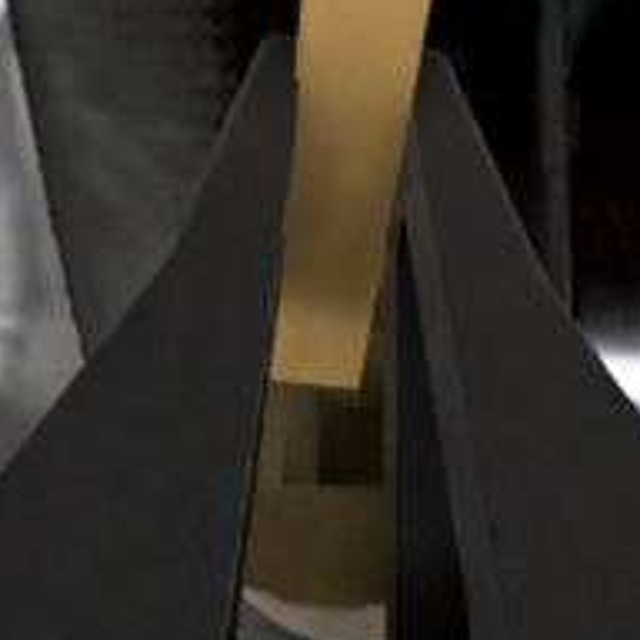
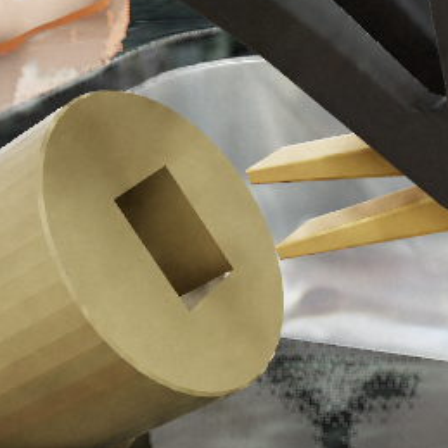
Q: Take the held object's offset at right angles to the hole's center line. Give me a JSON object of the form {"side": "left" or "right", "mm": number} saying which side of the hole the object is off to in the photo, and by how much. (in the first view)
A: {"side": "left", "mm": 0.7}
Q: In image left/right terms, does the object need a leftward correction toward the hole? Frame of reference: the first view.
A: No
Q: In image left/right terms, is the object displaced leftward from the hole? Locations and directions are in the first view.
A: Yes
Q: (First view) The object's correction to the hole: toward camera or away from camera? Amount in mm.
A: Toward camera, 4.1 mm.
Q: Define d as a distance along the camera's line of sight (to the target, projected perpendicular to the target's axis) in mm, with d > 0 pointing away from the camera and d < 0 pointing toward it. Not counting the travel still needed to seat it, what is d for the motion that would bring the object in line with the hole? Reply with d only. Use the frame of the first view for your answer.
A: -4.1
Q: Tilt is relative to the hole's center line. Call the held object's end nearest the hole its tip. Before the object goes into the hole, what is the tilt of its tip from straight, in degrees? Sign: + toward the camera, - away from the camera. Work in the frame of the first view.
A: +9°
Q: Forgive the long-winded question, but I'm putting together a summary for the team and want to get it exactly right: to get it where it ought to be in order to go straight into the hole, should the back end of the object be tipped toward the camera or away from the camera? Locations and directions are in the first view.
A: Toward
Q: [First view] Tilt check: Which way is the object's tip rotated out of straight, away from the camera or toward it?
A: The tip is rotated 9° toward the camera.
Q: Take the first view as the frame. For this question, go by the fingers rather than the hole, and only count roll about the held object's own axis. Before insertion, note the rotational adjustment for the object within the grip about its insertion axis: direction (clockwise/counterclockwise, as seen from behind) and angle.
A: Counterclockwise, 3°
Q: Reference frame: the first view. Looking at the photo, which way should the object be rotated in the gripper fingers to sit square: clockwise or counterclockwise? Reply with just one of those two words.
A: counterclockwise
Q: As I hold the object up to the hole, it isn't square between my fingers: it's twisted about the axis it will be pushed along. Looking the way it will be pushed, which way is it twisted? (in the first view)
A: Clockwise
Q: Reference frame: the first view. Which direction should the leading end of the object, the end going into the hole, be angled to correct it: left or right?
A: right
